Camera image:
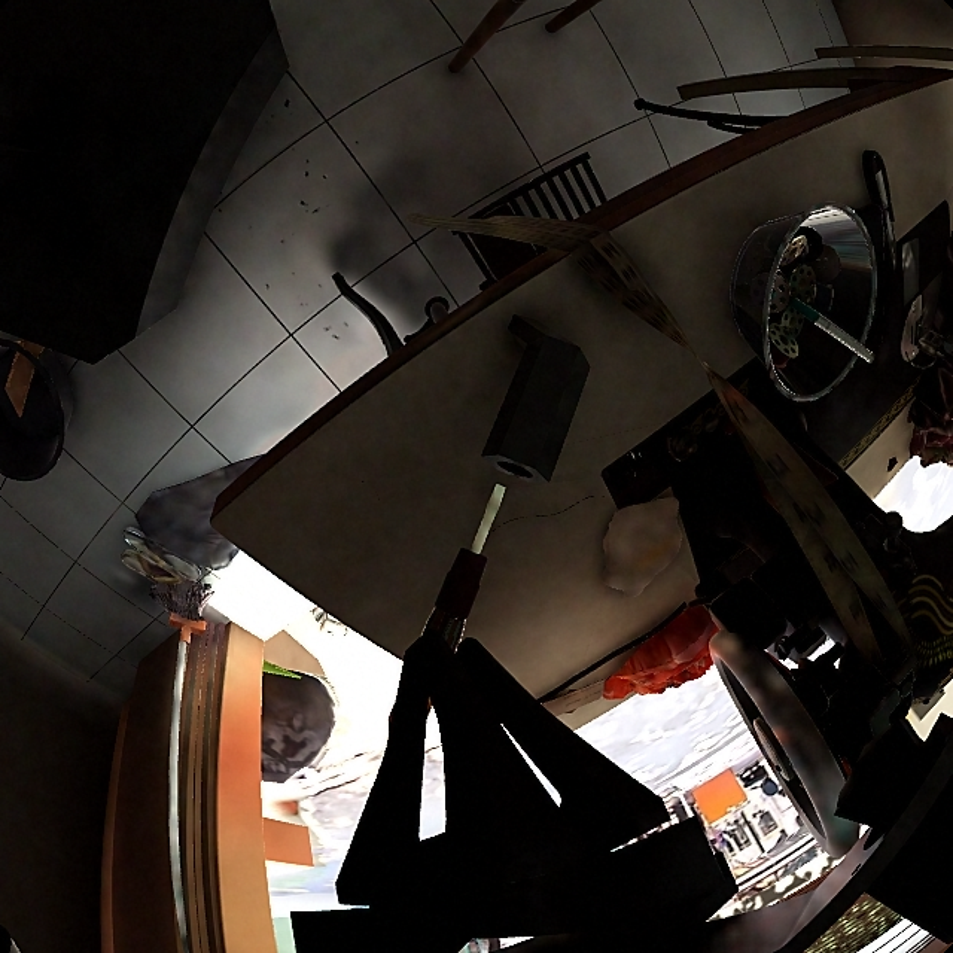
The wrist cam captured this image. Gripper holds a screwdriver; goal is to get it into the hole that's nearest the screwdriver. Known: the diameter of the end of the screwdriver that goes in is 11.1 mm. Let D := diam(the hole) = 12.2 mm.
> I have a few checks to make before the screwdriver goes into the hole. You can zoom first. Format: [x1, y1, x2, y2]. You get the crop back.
[360, 380, 590, 610]
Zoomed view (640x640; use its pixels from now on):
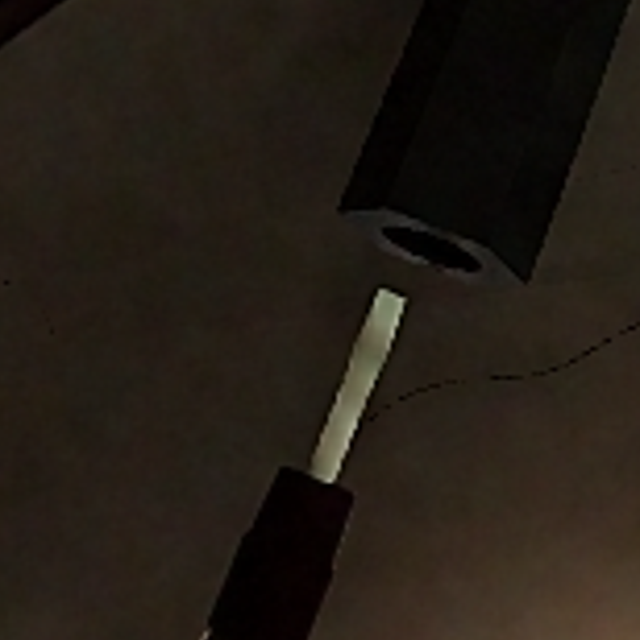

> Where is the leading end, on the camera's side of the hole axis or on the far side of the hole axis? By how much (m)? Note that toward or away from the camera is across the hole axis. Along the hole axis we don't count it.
Camera's side, 0.002 m

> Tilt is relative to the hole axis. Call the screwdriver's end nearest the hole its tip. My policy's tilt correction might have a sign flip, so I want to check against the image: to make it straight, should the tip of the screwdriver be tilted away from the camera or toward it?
The tip should be tilted away from the camera.

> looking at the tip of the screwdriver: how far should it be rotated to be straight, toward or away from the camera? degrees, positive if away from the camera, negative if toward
+4°
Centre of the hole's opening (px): (431, 248)
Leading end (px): (393, 293)
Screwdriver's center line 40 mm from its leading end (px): (259, 627)
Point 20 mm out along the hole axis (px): (366, 412)
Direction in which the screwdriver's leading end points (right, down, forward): [0.37, -0.92, 0.12]
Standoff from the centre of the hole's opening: 0.007 m
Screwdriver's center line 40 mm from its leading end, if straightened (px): (256, 630)
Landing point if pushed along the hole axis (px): (415, 238)
